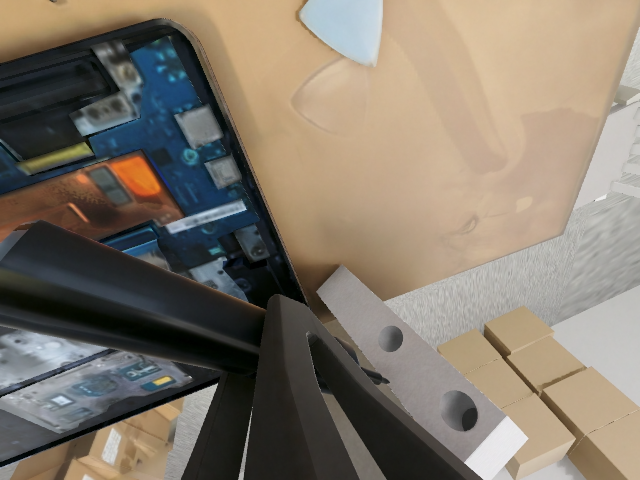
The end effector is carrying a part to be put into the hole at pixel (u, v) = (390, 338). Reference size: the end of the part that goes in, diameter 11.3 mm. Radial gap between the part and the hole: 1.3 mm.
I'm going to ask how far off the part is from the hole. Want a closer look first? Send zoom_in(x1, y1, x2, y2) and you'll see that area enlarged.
zoom_in(270, 240, 510, 480)
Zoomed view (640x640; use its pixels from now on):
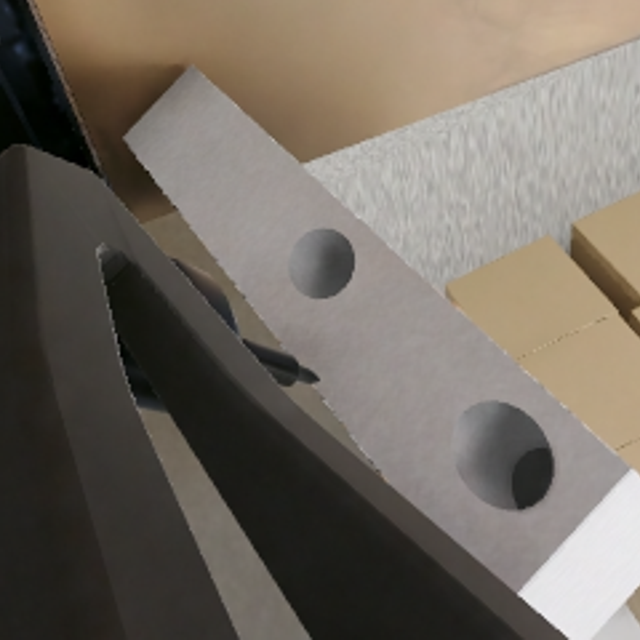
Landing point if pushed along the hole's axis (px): [327, 385]
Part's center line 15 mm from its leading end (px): [269, 364]
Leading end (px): [317, 379]
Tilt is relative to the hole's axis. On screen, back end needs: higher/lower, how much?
Higher, 5.3°
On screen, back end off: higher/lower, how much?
Lower, 5.3°
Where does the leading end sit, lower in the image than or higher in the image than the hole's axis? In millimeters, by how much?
Lower, 21.2 mm
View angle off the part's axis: 30.1°
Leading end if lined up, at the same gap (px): [311, 255]
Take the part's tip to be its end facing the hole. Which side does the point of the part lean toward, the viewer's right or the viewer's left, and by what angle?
The viewer's right, 5.6°
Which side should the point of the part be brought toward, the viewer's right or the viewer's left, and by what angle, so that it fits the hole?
The viewer's left, 5.6°
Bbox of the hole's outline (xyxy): [288, 227, 355, 299]
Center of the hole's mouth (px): [320, 262]
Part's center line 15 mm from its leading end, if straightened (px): [275, 352]
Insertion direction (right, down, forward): [0.59, 0.58, 0.56]
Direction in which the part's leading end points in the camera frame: [0.66, 0.47, 0.59]
